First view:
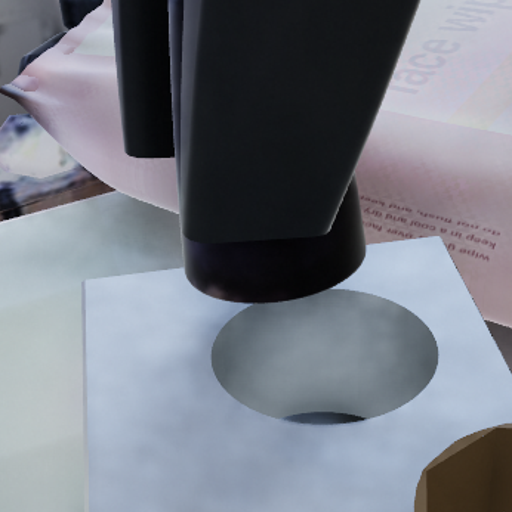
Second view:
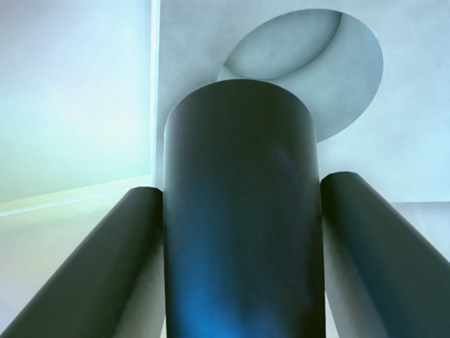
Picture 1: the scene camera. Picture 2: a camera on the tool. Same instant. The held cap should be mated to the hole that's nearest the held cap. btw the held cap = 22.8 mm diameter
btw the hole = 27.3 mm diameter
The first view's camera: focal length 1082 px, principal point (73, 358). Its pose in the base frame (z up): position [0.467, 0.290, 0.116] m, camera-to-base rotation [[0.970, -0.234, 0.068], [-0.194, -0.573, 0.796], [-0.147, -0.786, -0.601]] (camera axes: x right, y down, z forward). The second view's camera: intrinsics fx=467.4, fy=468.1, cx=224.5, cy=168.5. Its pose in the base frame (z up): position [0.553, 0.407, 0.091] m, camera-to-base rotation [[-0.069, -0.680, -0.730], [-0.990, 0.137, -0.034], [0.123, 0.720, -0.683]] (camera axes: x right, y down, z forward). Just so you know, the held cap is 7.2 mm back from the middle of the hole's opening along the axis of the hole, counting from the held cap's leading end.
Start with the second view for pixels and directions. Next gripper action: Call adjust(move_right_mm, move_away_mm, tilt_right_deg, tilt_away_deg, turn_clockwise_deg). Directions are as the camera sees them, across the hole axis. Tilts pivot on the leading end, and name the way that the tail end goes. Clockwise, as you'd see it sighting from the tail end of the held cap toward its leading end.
adjust(11.1, 0.5, 7, 0, 0)
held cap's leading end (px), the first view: (274, 261)
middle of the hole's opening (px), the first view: (322, 351)
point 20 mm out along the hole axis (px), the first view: (320, 211)
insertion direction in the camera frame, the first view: [0.15, 0.79, 0.60]
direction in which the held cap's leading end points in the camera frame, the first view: [0.20, 0.84, 0.50]
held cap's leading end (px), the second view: (239, 136)
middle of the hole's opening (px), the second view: (299, 87)
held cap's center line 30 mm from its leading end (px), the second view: (245, 326)
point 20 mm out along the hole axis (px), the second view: (334, 178)
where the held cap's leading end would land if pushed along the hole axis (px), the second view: (233, 106)
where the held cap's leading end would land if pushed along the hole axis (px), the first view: (276, 307)
